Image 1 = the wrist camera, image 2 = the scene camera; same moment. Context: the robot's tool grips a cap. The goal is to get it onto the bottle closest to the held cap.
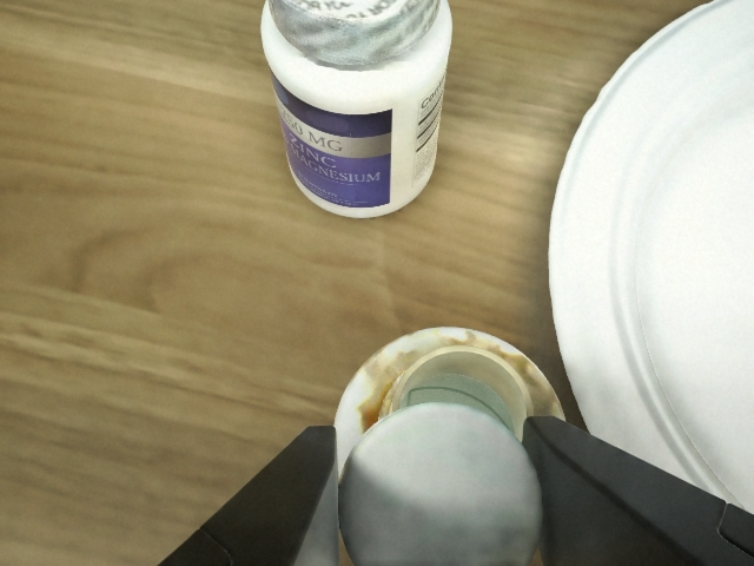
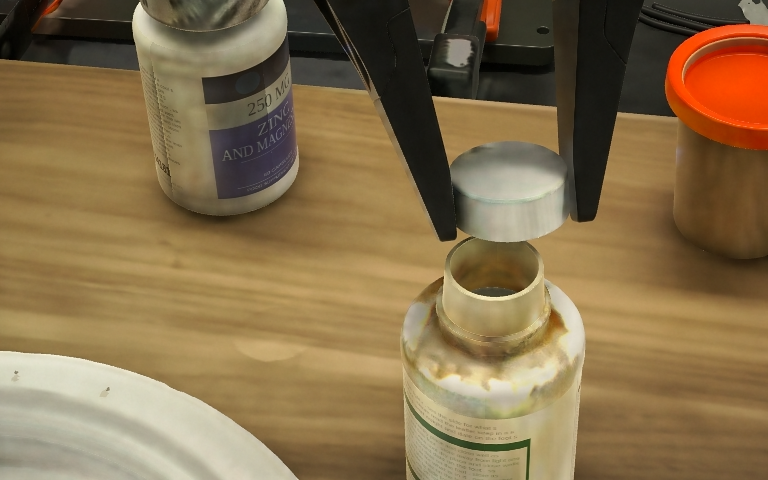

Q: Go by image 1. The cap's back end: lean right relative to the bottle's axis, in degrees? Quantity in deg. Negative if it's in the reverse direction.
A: 1
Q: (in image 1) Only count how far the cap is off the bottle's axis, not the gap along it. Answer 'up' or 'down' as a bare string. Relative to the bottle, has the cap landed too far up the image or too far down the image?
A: down
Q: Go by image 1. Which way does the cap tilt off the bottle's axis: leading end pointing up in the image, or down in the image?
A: up
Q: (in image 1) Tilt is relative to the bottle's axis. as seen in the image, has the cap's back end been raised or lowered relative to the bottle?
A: it's been lowered.
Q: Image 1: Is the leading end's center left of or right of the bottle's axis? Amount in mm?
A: left, 5.0 mm
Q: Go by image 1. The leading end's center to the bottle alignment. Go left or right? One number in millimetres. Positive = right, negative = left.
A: 5.0
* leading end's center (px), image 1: (433, 501)
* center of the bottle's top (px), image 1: (462, 412)
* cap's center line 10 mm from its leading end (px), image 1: (440, 506)
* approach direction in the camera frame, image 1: [0.01, 0.38, 0.93]
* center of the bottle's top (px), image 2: (494, 265)
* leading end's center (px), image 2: (509, 210)
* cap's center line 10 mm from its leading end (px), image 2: (507, 172)
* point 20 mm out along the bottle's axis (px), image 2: (495, 196)
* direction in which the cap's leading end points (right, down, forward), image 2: [0.07, 0.83, 0.55]
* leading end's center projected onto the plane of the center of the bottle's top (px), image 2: (508, 222)
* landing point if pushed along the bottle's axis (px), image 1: (431, 504)
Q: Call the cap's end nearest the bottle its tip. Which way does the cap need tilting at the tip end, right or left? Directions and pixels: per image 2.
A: Left
